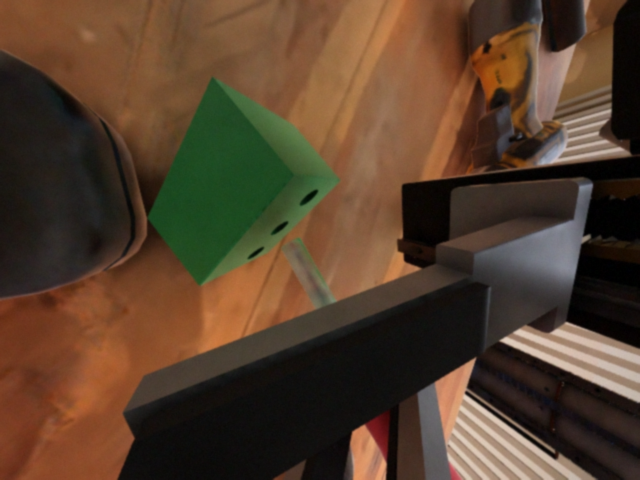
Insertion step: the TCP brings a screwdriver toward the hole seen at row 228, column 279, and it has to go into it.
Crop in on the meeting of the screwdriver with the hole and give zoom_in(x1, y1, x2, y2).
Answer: zoom_in(200, 140, 370, 310)
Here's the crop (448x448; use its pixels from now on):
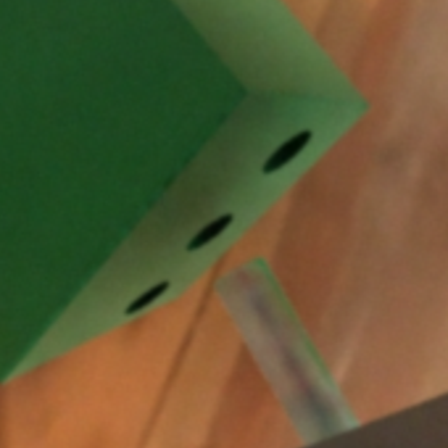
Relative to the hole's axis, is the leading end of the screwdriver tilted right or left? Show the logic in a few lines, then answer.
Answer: Leading end at (238, 270)
20 mm back along its center line: (312, 401)
If it were straight, that would be at (332, 387)
The difference has a component of 24.2 px left
At about 7.64 px/mm, that's 24.2 / 7.64 = 3.2 mm
Its tail end leans asin(3.2 / 20) = 9° that way, so its leading end points right
Answer: right
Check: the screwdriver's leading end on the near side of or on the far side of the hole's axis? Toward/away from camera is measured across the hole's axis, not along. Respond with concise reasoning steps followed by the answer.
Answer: Leading end at (238, 270), hole at (210, 232)
Gap along the axis ≈ 9.7 mm
Pushed straight in, it lands at (193, 215)
Its miss has a component of 23.4 px to the near side
Scale that way ≈ 1.69 px/mm
Offset = 23.4 / 1.69 = 13.8 mm
Answer: near side
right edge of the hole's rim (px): (233, 214)
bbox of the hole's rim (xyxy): [186, 214, 233, 250]
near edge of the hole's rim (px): (206, 226)
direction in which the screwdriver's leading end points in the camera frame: [-0.50, -0.86, 0.06]
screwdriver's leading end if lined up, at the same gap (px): (247, 278)
